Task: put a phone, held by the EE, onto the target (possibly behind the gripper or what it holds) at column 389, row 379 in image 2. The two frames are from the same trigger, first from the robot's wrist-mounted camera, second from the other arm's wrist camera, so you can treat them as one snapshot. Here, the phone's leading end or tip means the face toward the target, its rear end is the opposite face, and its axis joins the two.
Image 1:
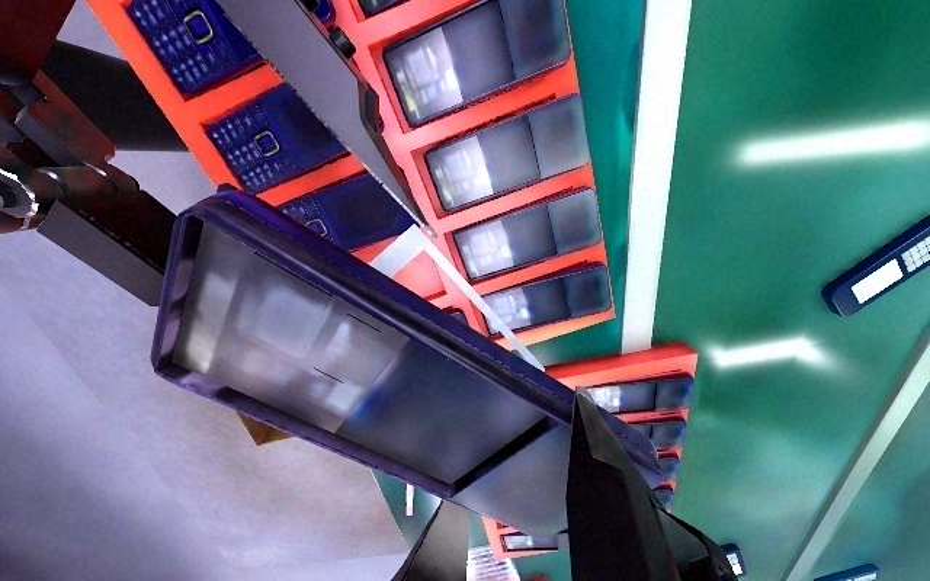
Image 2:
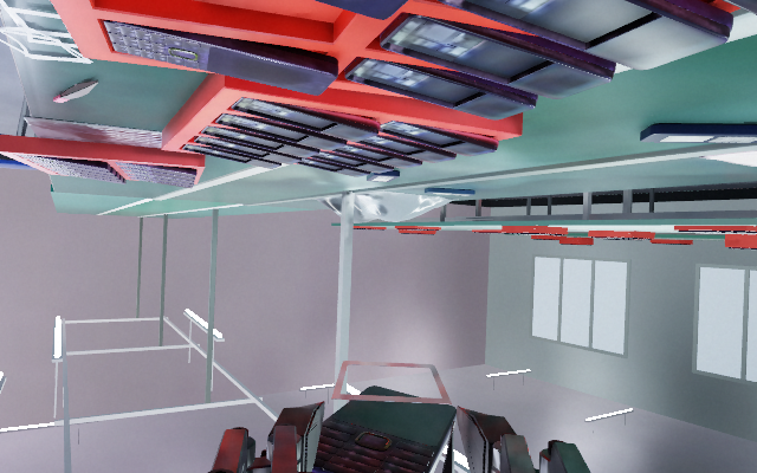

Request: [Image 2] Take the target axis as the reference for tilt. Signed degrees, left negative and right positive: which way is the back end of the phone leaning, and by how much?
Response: -8°
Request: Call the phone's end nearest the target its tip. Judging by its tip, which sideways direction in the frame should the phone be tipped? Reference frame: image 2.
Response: Left
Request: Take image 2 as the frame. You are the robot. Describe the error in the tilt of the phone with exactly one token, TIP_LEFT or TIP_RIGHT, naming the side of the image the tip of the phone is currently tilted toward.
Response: TIP_RIGHT
